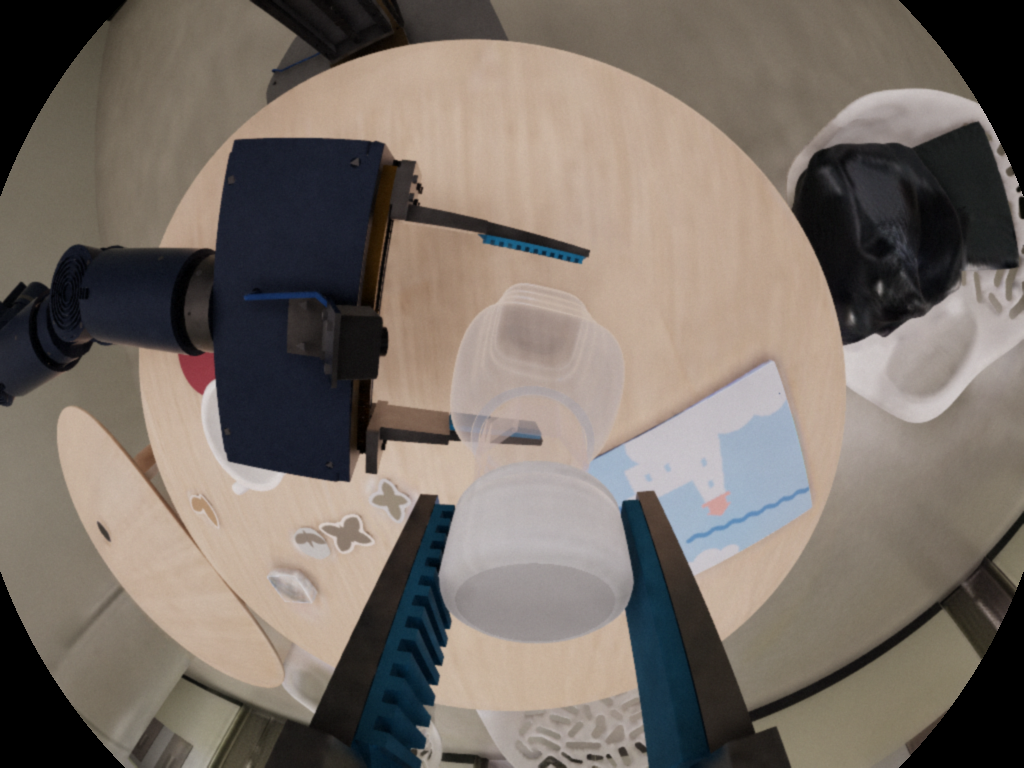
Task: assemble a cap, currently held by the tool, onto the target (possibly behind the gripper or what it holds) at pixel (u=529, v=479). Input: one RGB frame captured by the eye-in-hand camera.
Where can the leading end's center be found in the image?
(537,517)
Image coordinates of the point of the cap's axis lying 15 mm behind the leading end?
(535,576)
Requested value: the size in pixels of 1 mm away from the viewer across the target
3.7
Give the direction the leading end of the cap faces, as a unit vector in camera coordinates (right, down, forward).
[0.06, -0.43, 0.90]
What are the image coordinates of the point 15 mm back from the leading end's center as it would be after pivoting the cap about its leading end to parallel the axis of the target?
(535,570)
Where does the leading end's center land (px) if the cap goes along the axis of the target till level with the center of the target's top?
(538,485)
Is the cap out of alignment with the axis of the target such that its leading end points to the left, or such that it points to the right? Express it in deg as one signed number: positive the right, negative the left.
-1
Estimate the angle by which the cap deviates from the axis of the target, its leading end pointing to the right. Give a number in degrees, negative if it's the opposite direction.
-1
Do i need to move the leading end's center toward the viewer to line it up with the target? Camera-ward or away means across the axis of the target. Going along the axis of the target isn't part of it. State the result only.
yes
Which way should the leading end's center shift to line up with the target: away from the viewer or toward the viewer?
toward
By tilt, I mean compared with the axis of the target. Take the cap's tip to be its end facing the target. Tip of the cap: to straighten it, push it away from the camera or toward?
Away
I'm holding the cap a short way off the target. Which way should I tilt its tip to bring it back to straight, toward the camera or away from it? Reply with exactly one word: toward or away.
away
